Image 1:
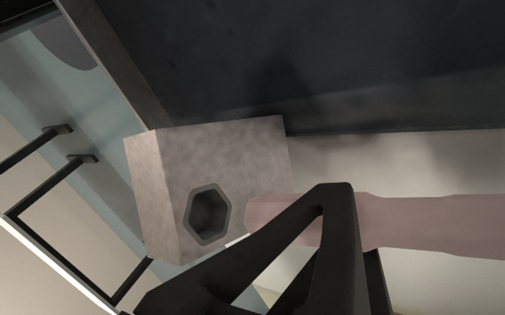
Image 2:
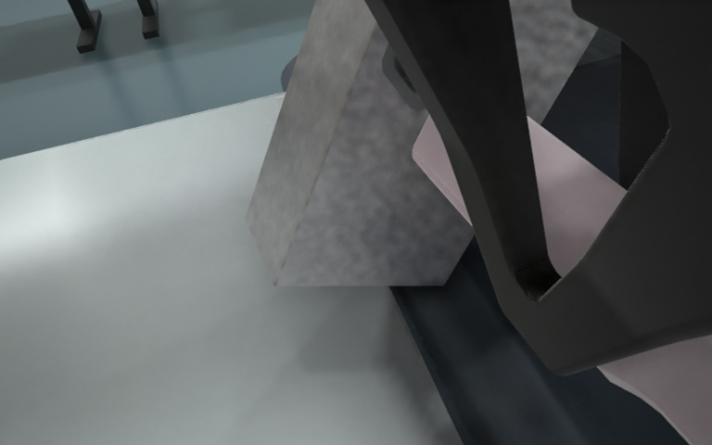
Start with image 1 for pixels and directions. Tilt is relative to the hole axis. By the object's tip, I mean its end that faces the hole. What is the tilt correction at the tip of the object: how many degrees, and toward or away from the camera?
2° away from the camera
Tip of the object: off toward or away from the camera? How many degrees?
Toward, 2°
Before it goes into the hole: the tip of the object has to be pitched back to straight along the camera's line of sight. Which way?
Away from the lens
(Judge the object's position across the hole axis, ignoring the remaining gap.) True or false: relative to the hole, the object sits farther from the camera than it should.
True
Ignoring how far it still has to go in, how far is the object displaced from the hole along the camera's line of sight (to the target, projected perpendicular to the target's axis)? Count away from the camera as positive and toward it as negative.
+12.8 mm
